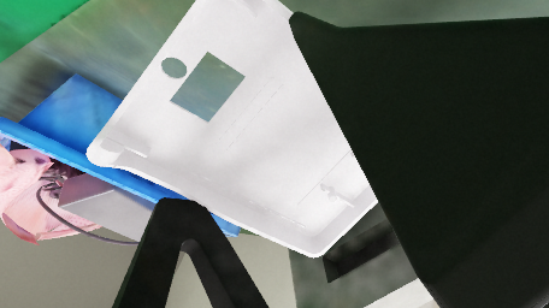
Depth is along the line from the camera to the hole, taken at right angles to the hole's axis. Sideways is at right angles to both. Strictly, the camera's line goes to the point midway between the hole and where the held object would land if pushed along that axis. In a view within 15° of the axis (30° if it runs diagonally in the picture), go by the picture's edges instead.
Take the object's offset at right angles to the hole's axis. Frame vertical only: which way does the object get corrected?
Toward the bottom
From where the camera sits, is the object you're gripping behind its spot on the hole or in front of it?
Behind
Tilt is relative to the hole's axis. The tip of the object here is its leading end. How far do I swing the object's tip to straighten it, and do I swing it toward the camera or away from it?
14°, away from the camera
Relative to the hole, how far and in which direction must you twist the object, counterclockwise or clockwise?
Twist it 5° clockwise.
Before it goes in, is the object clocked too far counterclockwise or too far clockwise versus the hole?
counterclockwise
